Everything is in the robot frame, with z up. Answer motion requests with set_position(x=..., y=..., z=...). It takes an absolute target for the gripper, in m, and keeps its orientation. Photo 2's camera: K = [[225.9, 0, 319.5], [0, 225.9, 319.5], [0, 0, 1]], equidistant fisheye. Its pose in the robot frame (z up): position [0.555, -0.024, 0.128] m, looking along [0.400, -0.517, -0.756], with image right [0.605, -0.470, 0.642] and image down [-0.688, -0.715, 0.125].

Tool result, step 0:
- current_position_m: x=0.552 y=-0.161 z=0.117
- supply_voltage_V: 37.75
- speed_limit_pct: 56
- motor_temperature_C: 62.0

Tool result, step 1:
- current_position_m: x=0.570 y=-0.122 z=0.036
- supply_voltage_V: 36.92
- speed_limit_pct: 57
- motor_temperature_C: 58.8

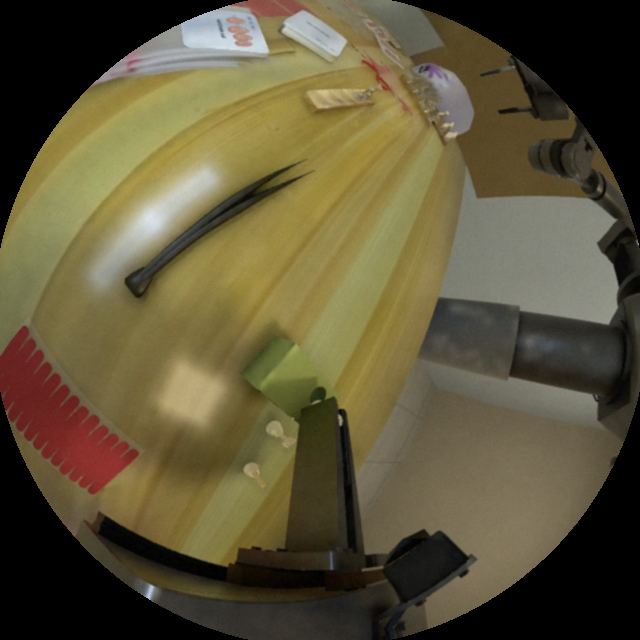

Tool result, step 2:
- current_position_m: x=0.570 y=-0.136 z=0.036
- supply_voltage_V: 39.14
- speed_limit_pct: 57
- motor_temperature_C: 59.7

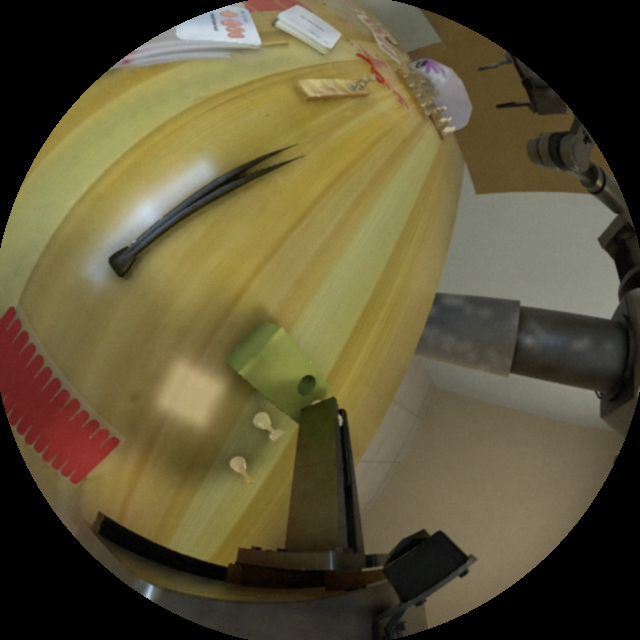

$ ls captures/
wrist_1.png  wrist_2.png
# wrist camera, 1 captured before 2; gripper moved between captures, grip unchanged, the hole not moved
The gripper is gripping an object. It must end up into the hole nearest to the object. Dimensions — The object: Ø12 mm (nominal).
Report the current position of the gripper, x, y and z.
x=0.570 y=-0.136 z=0.036
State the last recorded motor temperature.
59.7 C
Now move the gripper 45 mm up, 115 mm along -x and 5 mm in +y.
set_position(x=0.455, y=-0.131, z=0.081)
